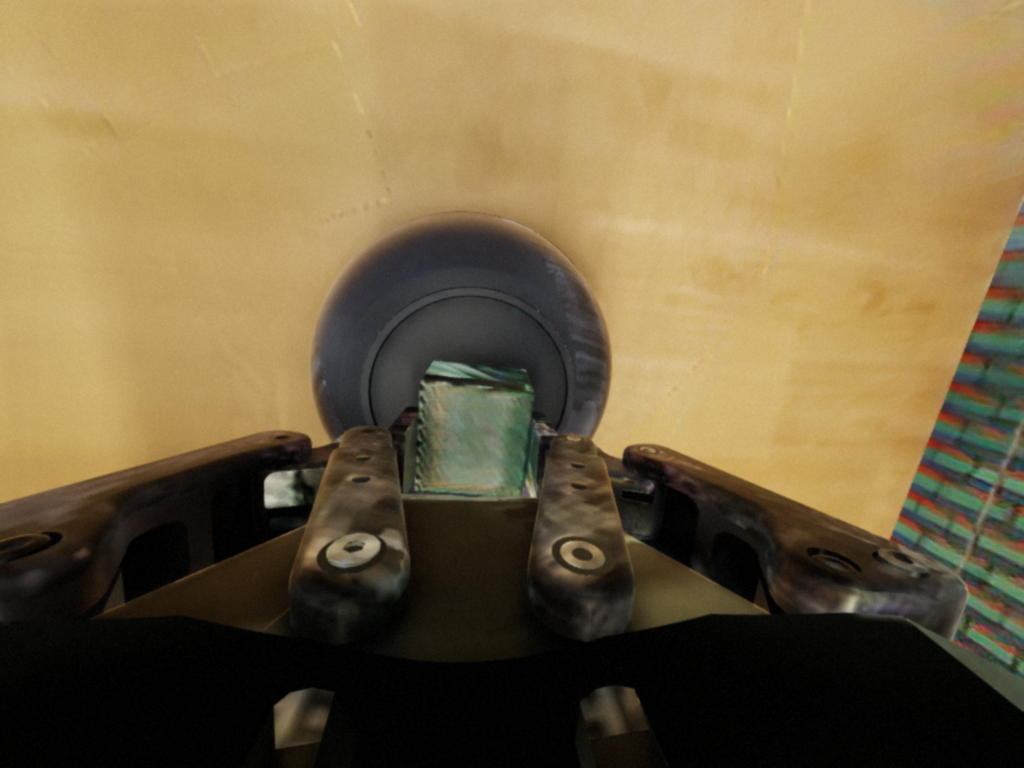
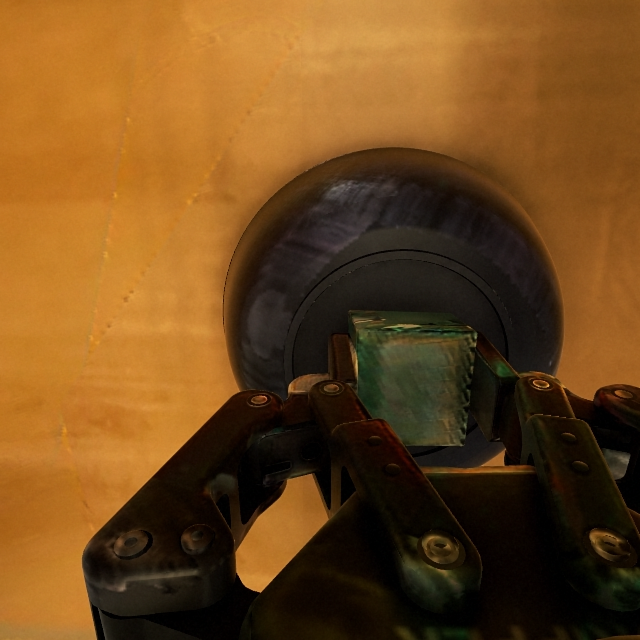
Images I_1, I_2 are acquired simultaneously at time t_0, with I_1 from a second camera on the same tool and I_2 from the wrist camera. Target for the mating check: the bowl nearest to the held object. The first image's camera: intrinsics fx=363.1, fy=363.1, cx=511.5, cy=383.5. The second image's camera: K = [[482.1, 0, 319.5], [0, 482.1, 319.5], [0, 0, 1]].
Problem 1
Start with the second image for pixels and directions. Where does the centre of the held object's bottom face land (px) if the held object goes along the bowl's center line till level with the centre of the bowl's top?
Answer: [394, 352]
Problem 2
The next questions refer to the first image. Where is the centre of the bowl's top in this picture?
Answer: [474, 394]
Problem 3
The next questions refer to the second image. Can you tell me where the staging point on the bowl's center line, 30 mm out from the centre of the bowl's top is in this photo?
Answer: [402, 397]
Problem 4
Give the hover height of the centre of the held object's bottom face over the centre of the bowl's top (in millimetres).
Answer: 10
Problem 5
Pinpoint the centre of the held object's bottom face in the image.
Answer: [396, 362]
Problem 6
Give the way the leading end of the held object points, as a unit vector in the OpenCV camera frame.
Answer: [-0.02, -0.26, 0.97]
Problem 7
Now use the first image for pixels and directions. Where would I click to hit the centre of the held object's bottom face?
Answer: [476, 412]
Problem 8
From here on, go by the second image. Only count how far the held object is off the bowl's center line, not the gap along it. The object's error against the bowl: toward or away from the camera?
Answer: Toward
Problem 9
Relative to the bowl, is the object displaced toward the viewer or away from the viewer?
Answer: Toward the viewer
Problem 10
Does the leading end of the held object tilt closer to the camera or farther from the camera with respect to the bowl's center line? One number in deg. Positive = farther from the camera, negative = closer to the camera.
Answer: 0
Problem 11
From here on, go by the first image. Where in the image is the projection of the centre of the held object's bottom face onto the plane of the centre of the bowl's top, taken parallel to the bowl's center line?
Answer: [475, 404]
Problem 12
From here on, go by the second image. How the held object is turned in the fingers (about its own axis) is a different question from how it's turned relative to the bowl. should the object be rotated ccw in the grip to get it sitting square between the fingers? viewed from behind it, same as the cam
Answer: yes
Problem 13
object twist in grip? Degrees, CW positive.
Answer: +2°
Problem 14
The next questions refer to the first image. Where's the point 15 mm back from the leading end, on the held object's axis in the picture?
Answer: [475, 426]
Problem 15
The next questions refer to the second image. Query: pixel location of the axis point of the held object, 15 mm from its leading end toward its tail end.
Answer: [404, 377]
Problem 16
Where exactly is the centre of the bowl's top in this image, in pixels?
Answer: [395, 364]
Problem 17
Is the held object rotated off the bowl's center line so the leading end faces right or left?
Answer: Left
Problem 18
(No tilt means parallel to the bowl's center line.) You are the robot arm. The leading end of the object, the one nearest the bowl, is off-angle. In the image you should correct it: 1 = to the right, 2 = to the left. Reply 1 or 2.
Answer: 1
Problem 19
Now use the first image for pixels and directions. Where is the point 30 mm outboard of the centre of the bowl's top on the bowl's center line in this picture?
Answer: [479, 417]
